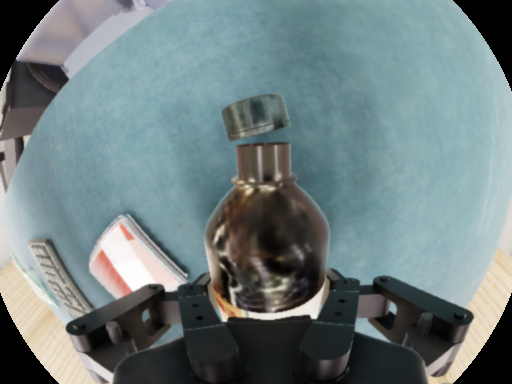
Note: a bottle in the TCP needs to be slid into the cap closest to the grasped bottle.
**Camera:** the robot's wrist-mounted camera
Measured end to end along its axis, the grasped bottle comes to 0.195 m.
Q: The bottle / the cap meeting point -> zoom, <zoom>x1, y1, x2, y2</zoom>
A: <zoom>190, 80, 390, 280</zoom>
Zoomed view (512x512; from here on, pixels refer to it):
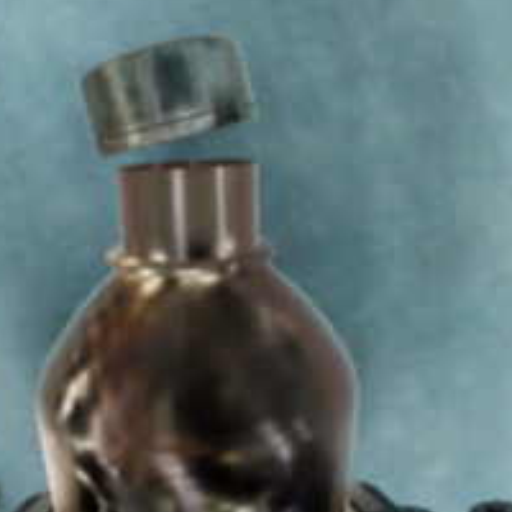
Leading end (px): (186,163)
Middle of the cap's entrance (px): (177,138)
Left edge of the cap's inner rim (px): (105,157)
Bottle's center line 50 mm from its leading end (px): (197,409)
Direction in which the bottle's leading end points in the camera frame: [-0.06, -0.95, -0.30]
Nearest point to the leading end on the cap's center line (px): (184,163)
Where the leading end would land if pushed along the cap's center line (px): (179,137)
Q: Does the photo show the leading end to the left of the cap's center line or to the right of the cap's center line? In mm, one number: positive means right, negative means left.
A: 0
